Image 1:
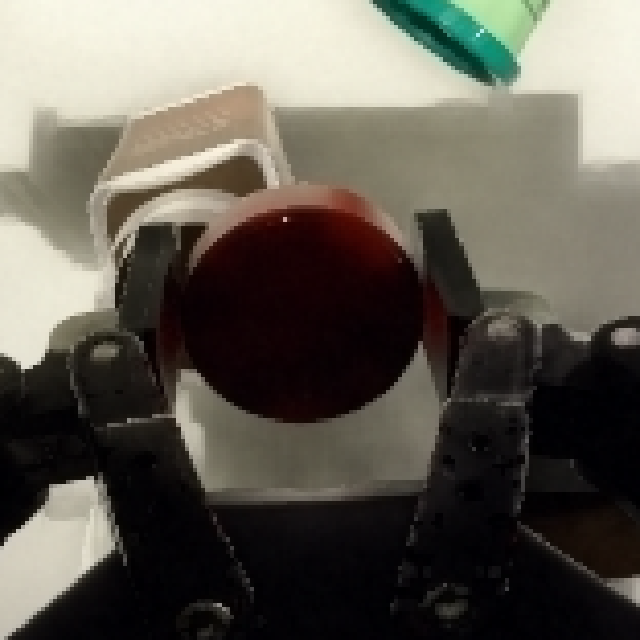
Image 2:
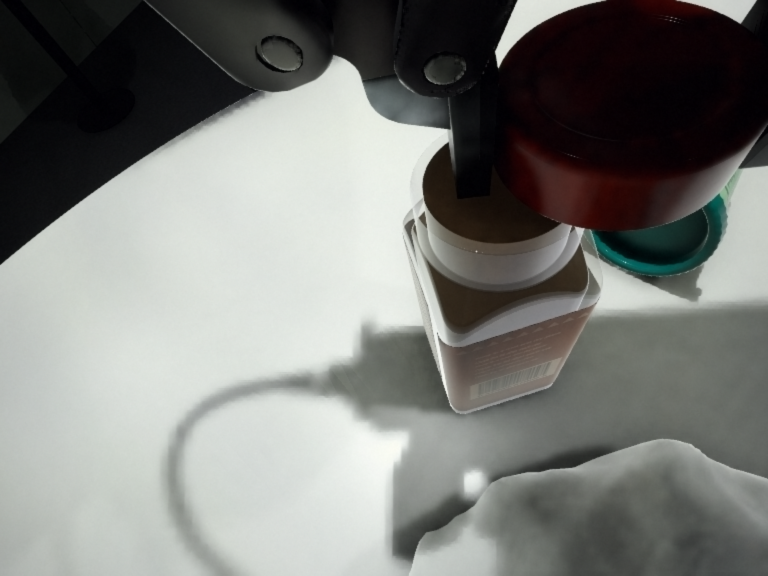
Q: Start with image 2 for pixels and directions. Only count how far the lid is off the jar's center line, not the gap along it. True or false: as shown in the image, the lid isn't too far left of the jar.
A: True

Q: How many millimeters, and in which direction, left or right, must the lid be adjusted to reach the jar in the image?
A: 18.6 mm, left

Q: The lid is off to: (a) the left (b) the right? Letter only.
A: b

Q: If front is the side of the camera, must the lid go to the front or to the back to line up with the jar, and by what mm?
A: To the front, 9.1 mm.

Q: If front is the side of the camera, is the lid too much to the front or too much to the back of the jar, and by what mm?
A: Too much to the back, 9.1 mm.

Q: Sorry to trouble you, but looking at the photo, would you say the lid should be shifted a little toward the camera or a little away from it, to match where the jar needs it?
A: toward
